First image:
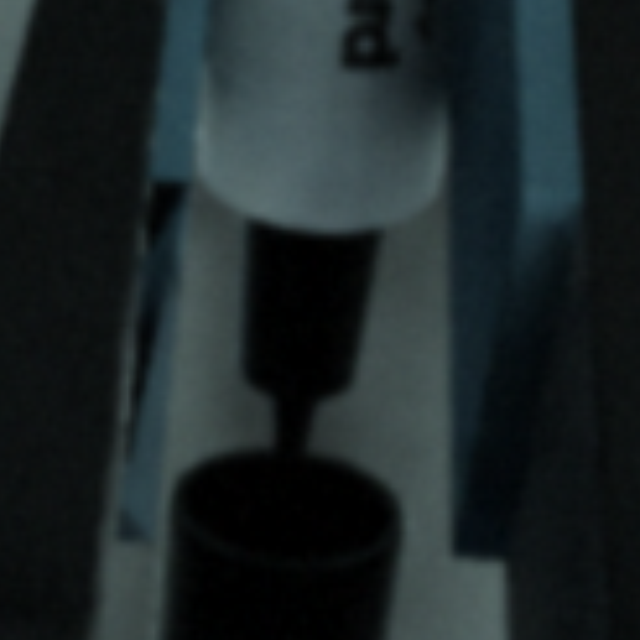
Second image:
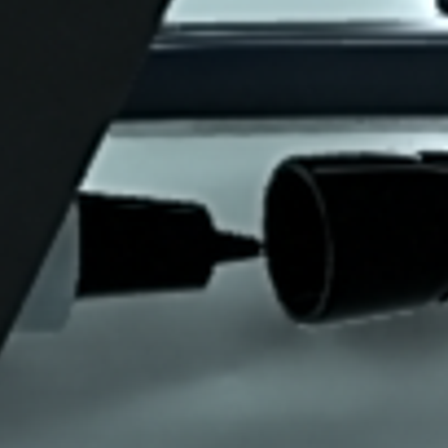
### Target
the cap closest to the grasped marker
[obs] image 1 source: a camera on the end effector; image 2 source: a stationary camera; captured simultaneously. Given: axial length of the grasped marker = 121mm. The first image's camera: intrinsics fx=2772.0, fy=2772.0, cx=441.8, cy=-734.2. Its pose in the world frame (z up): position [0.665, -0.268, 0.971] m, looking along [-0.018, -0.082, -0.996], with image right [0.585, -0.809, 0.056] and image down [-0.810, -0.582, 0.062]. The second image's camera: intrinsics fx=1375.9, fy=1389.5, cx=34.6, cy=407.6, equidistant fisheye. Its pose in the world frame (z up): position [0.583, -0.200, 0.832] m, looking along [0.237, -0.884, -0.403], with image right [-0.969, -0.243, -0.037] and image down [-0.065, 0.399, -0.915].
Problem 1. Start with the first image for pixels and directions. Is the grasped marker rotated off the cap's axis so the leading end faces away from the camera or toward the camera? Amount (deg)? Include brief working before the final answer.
Leading end at (289, 448)
30 mm back along its center line: (333, 24)
If it were straight, that would be at (342, 2)
The difference has a component of 18.9 px toward the camera
At about 5.07 px/mm, that's 18.9 / 5.07 = 3.7 mm
Its tail end leans asin(3.7 / 30) = 7° that way, so its leading end points away from the camera
Answer: 7° away
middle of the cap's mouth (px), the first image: (287, 506)
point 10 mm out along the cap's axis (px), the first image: (305, 358)
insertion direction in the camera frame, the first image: [-0.12, 0.99, 0.06]
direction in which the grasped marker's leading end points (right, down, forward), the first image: [-0.10, 0.98, 0.18]
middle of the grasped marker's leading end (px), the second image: (258, 247)
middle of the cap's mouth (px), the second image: (295, 242)
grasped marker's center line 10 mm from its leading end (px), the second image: (157, 246)
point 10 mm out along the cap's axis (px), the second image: (195, 253)
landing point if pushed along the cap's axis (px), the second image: (296, 243)
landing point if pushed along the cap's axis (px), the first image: (282, 505)
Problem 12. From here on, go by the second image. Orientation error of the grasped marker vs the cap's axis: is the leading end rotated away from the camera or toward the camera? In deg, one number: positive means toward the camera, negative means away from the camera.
-3
